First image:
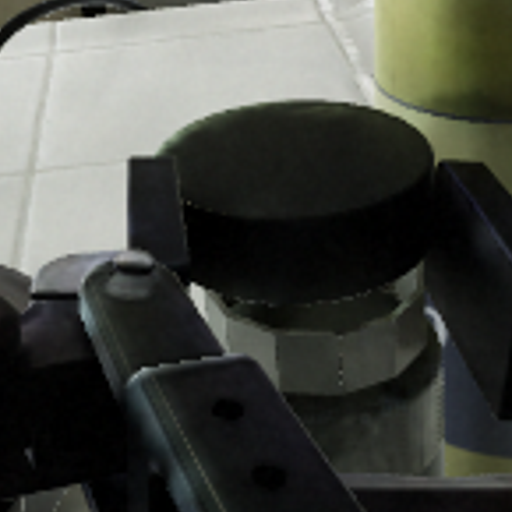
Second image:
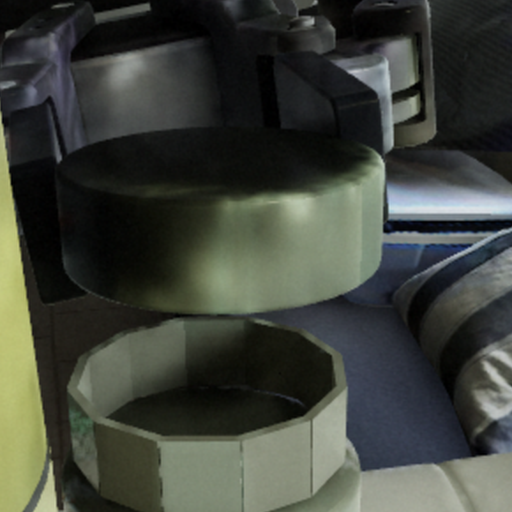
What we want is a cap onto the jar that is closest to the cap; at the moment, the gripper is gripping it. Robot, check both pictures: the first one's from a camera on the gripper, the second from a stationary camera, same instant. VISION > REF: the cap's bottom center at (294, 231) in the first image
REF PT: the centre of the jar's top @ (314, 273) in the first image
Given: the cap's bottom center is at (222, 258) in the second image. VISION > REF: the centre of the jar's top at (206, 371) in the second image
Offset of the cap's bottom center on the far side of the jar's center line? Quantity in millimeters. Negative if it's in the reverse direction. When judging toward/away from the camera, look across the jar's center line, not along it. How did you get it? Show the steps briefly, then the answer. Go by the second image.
The second image: bottom at (222, 258), jar at (206, 371)
The first image: bottom at (294, 231), jar at (314, 273)
Let g be the gap along the axis, d the offset away from the second image's camera, and s the offset to the right in the second image
s ≈ 2.7 mm
In the second image it looks 15.8 mm out along the axis: 0.89 g + 0.45 d = 15.8
In the first image it looks 6.9 mm out along the axis: 0.86 g - 0.52 d + 0.01 s = 6.9
Solving: g = 13.3 mm, d = 8.8 mm
Answer: 8.8
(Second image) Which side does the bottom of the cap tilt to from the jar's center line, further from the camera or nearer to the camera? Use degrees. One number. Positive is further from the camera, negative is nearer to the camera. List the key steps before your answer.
Bottom at (222, 258)
10 mm back along its center line: (220, 189)
If it were straight, that would be at (220, 189)
The difference has a component of 0.4 px further from the camera
At about 2.07 px/mm, that's 0.4 / 2.07 = 0.2 mm
Its top leans asin(0.2 / 10) = 1° that way, so its bottom points nearer to the camera
Answer: -1
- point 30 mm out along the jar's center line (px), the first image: (304, 115)
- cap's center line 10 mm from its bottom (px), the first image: (290, 177)
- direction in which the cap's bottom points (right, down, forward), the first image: [0.12, 0.91, 0.40]
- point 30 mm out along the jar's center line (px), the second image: (198, 158)
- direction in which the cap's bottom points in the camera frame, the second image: [0.02, 0.93, 0.38]
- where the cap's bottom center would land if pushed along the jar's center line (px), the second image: (224, 343)
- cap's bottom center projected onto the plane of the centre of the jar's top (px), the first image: (298, 301)
